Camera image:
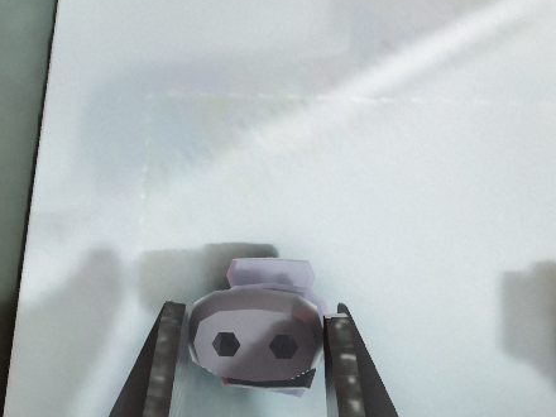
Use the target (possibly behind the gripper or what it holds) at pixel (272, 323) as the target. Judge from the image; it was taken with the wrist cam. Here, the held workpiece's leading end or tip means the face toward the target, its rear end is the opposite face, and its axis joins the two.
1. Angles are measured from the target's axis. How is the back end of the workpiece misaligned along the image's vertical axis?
Tilted down
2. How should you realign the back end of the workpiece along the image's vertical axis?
Tilt it up
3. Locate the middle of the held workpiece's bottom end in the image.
(255, 322)
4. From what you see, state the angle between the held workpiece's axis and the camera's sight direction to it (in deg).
28 degrees
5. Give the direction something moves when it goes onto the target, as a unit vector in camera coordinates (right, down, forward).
[0.07, 0.35, 0.93]
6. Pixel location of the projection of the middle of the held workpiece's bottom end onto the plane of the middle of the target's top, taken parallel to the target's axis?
(255, 321)
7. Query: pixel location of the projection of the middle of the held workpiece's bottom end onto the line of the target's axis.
(273, 324)
